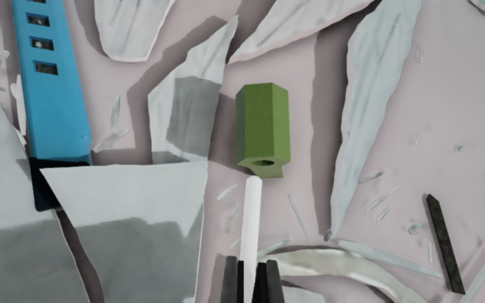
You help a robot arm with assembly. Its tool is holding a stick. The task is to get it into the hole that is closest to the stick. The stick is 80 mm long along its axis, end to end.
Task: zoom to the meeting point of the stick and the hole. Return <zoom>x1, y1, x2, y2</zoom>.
<zoom>180, 130, 310, 260</zoom>
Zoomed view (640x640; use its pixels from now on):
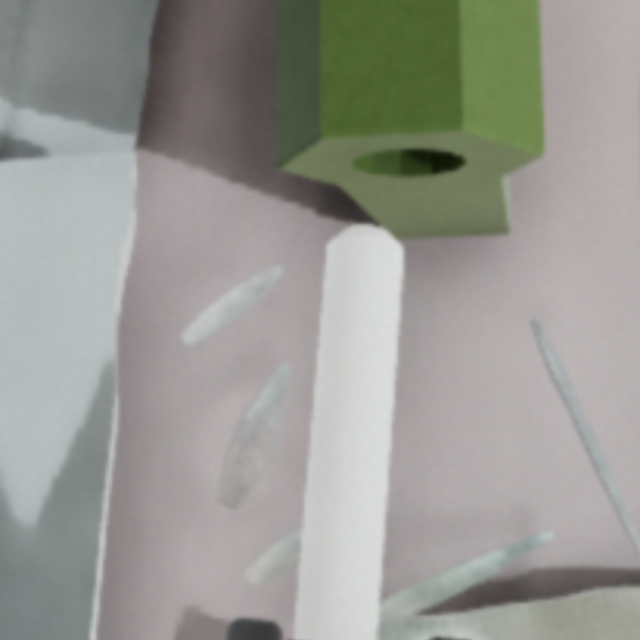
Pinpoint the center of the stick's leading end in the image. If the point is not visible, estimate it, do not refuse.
(367, 232)
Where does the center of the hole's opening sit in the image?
(408, 163)
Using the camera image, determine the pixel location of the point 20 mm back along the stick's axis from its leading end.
(350, 446)
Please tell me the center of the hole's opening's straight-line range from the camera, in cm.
20.1 cm
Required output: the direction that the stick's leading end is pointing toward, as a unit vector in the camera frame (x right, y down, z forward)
[0.08, -0.91, 0.40]
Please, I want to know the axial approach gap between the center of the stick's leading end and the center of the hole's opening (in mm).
7.1
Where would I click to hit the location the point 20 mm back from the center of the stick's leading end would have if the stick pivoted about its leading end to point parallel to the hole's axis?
(370, 453)
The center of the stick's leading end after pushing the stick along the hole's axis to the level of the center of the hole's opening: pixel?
(365, 156)
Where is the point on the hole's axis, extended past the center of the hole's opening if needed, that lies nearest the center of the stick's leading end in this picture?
(410, 238)
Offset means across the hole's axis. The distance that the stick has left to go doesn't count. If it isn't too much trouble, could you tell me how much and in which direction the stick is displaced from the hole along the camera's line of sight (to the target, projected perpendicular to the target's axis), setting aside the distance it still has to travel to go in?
2.9 mm toward the camera
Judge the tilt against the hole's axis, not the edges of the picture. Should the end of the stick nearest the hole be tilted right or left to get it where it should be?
left
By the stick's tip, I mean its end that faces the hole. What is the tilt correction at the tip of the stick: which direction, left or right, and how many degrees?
Left, 5°
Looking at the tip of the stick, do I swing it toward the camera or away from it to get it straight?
Toward
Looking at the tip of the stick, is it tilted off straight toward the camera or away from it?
Away
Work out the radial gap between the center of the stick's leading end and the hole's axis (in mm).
4.9
